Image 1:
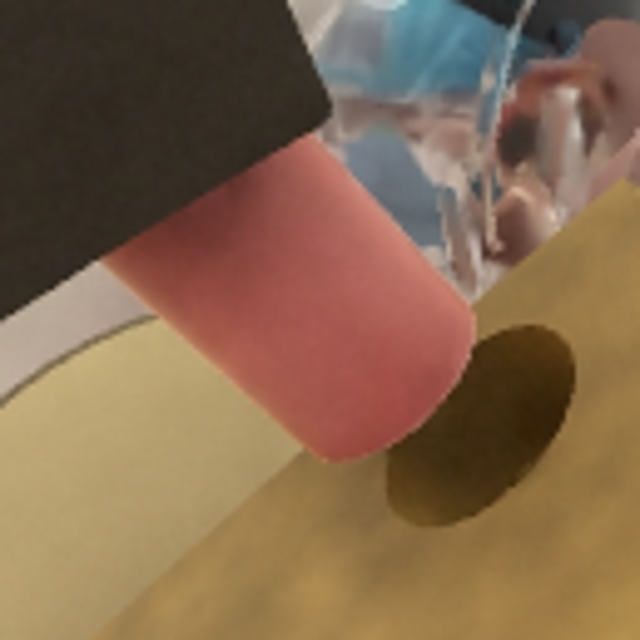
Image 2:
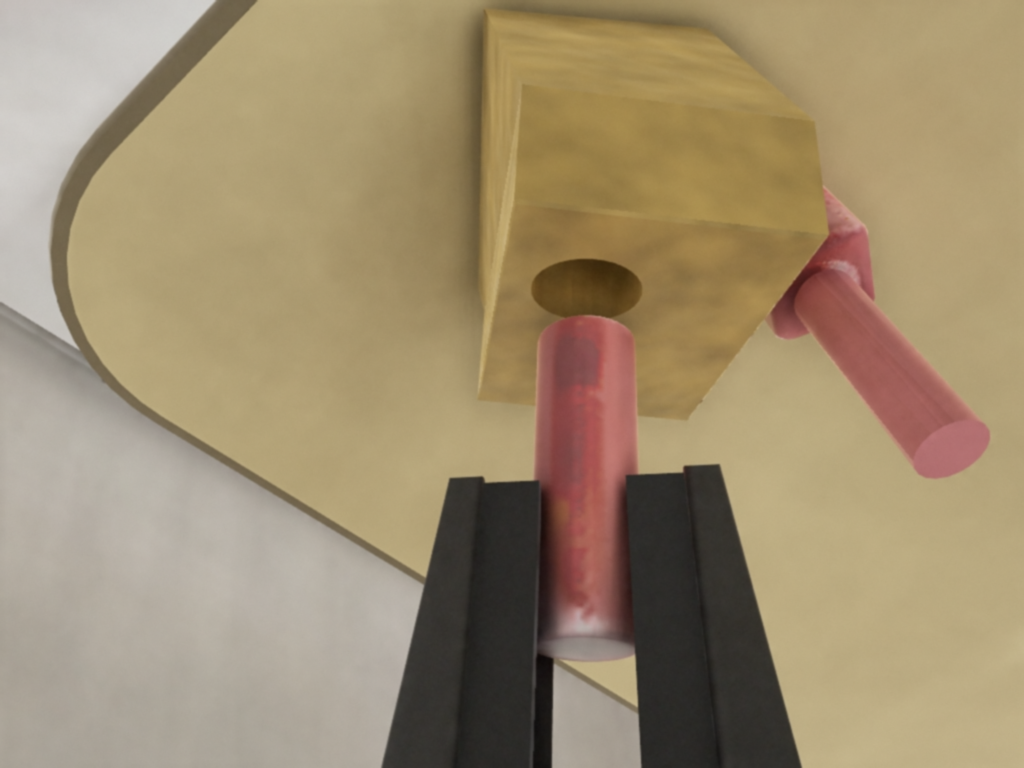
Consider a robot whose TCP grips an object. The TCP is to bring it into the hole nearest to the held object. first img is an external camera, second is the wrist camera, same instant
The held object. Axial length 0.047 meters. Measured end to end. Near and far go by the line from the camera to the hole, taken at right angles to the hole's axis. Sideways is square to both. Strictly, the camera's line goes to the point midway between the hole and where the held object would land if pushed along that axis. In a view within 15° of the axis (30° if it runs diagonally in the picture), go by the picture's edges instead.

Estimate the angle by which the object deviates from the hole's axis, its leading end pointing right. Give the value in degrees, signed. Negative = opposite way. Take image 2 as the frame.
-1
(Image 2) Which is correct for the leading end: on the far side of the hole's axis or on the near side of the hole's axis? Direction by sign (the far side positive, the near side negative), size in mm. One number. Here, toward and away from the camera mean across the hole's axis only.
2
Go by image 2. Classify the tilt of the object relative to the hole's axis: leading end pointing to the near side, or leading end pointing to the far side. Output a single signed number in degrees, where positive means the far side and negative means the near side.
5
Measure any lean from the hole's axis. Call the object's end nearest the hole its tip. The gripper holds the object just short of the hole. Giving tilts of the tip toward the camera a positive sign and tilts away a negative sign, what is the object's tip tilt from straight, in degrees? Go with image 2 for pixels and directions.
-5°
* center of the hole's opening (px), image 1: (476, 423)
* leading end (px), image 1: (396, 385)
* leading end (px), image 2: (586, 337)
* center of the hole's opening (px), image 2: (586, 291)
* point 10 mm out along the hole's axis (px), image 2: (585, 348)
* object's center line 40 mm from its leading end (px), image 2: (586, 594)
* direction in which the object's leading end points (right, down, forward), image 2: [0.04, -0.86, 0.51]
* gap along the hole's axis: 7 mm
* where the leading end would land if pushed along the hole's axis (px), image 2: (587, 297)
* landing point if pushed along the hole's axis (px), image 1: (461, 440)
